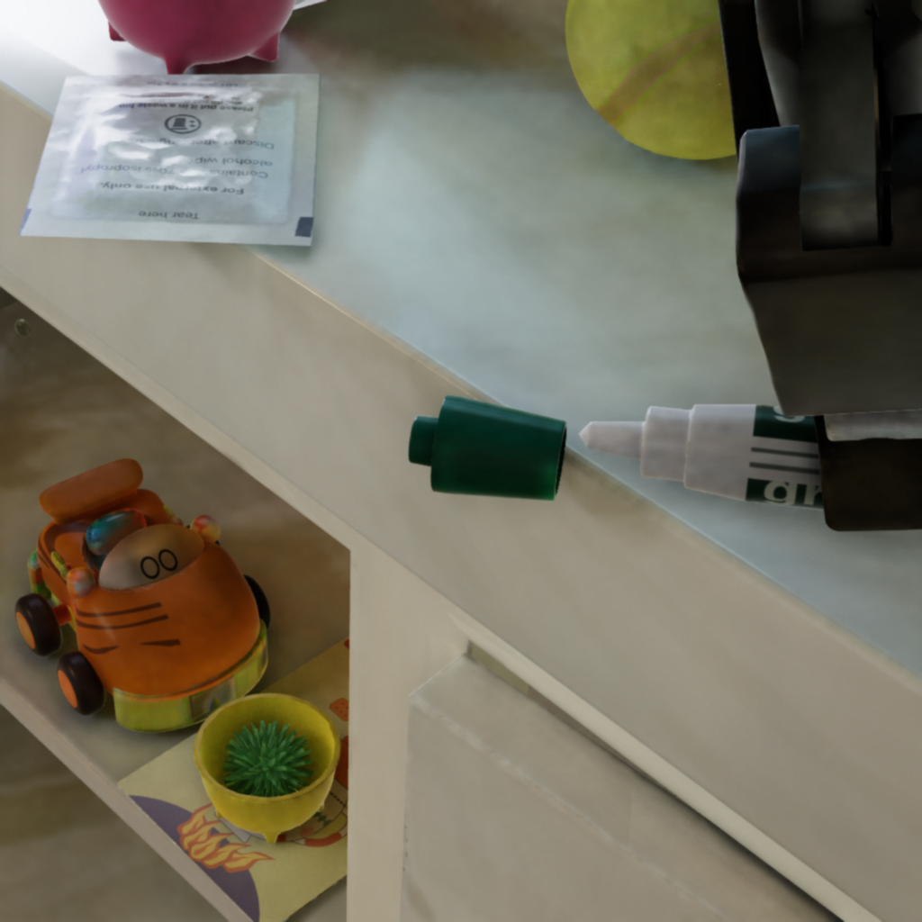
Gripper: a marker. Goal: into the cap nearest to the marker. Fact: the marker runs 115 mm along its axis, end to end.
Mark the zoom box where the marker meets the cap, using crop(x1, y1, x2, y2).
crop(490, 290, 750, 550)
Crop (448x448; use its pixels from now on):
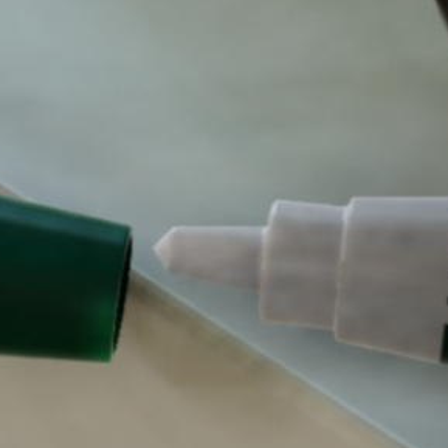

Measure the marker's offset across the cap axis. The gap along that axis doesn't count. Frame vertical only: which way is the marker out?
Toward the top

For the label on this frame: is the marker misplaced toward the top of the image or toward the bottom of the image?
Top

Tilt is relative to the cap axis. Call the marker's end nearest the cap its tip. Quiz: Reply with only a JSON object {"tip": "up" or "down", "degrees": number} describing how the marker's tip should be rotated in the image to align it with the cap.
{"tip": "up", "degrees": 2}

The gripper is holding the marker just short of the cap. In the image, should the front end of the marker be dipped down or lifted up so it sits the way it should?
up

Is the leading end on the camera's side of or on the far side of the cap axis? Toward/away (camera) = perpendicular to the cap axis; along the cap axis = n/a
Camera's side

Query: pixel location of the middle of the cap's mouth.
x=122, y=294

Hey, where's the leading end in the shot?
x=152, y=247

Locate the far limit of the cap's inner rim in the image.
x=126, y=295

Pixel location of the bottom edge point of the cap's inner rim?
x=113, y=355

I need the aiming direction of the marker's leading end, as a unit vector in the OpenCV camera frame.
[-0.98, -0.11, 0.15]

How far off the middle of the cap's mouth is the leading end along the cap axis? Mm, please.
2.9 mm

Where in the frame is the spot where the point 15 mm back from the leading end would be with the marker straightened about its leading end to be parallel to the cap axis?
x=294, y=269

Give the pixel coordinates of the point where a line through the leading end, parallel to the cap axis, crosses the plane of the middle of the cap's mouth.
x=125, y=243
